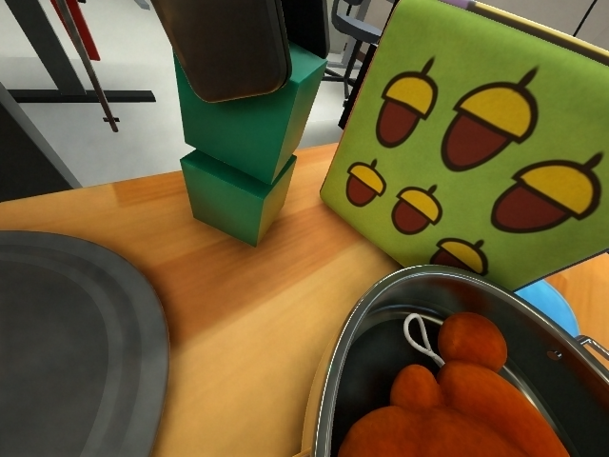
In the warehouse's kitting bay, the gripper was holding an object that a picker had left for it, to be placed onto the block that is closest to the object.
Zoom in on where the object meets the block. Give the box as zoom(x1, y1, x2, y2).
zoom(140, 30, 360, 250)
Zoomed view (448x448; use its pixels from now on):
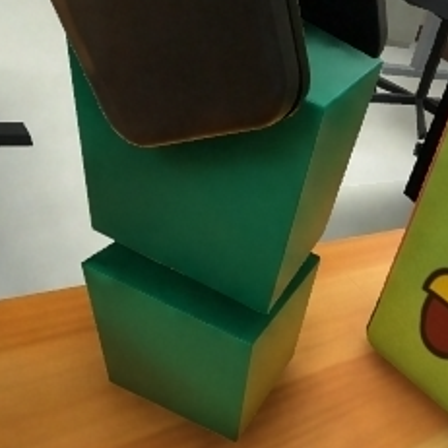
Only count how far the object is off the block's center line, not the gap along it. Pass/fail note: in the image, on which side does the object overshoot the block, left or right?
Right
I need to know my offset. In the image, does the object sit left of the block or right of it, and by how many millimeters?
Right of it, 1 mm
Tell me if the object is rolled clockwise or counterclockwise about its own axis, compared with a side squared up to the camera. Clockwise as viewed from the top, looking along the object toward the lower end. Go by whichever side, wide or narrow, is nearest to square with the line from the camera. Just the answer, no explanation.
Clockwise
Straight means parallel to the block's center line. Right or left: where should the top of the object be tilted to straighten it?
left
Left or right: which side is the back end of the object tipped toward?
Right
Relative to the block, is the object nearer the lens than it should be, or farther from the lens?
Farther
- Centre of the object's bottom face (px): (224, 232)
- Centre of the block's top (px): (215, 258)
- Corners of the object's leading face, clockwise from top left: (90, 230), (191, 165), (324, 233), (265, 316)
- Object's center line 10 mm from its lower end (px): (232, 176)
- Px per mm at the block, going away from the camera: 3.5
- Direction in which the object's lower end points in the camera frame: [-0.33, 0.56, 0.76]
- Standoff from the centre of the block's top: 3 mm
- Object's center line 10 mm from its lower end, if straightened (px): (228, 174)
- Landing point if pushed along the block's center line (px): (223, 245)
